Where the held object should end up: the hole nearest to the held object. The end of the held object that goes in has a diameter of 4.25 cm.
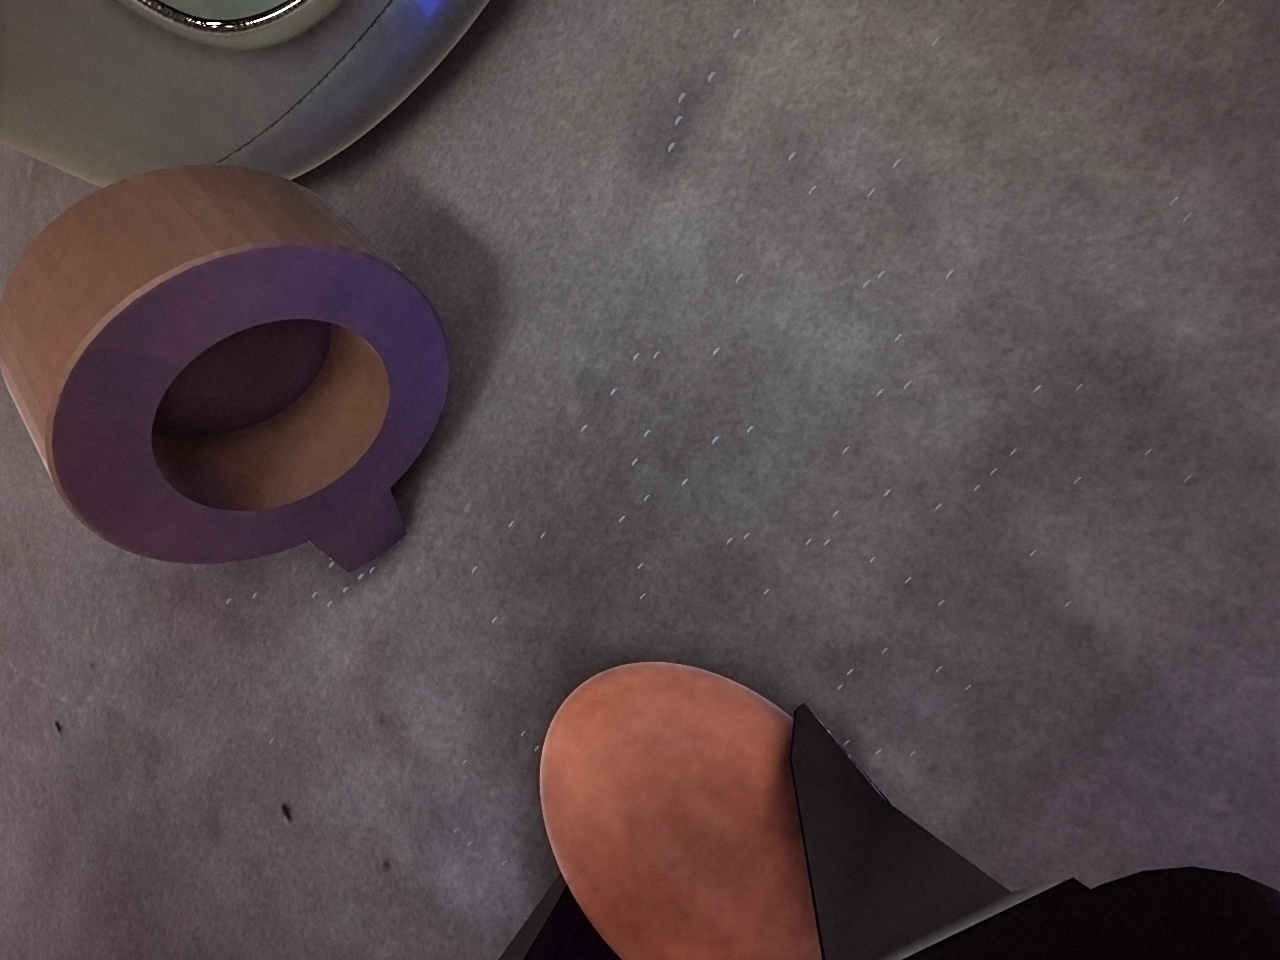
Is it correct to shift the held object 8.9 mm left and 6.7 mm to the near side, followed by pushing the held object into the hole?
No. Tilt the held object's tail end 8.0° left and 24.4° to the near side, pivoting on its leading end. Then make that move, and push it straight in.
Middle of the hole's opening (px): [282, 421]
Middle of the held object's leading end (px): [568, 697]
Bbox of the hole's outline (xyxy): [151, 319, 389, 511]
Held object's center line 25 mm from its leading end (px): [685, 808]
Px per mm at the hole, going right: 5.5
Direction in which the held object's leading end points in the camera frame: [-0.73, -0.68, 0.03]
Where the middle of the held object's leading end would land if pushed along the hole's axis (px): [337, 415]
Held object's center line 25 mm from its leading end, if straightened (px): [675, 828]
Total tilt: 25.6°
